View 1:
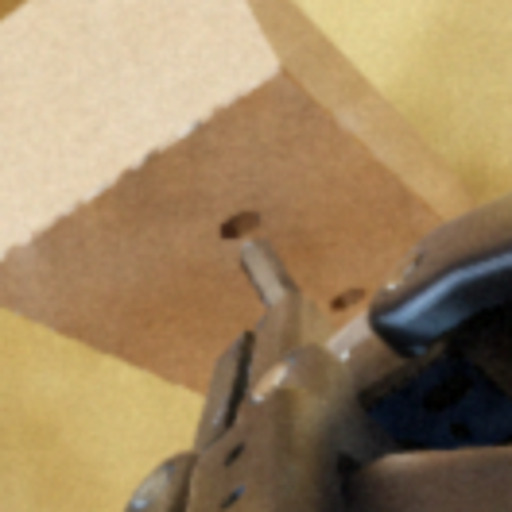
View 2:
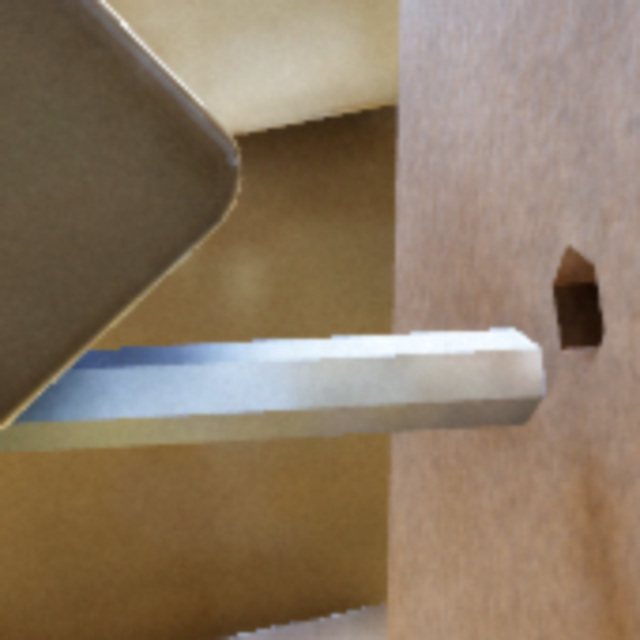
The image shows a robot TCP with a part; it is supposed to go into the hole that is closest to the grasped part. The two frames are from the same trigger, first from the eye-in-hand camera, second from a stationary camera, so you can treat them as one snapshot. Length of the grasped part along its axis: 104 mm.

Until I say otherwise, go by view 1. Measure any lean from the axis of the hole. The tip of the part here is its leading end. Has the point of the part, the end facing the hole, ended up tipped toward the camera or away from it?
Away from it
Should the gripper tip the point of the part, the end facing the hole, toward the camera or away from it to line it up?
Toward the camera
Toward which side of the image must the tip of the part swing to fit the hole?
Right
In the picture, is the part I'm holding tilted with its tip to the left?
Yes
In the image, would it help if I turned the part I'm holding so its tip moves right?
Yes
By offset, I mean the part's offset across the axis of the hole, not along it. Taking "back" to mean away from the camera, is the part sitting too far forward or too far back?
too far back
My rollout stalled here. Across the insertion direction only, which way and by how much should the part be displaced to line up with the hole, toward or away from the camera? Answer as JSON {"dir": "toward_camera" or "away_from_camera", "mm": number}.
{"dir": "toward_camera", "mm": 4.4}
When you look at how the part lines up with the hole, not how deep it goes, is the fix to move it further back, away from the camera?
No
